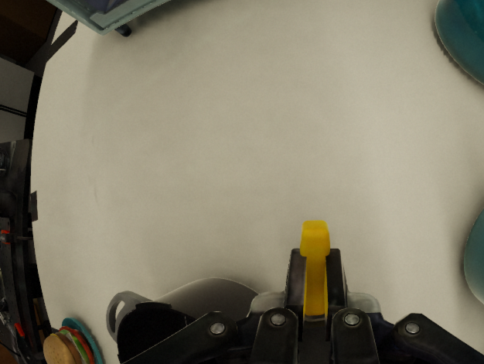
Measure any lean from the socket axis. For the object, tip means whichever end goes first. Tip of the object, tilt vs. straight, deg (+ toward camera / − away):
-7°
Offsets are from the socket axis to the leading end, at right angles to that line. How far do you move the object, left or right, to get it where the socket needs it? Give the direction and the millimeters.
2.9 mm right
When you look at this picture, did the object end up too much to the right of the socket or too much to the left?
left
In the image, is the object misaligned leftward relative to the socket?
Yes
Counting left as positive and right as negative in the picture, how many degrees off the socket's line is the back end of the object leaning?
-13°
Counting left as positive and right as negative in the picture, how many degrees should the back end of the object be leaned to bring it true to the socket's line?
13°
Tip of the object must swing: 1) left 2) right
2
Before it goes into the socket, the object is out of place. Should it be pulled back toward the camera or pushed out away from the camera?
Pushed out
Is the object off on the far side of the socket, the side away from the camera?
No
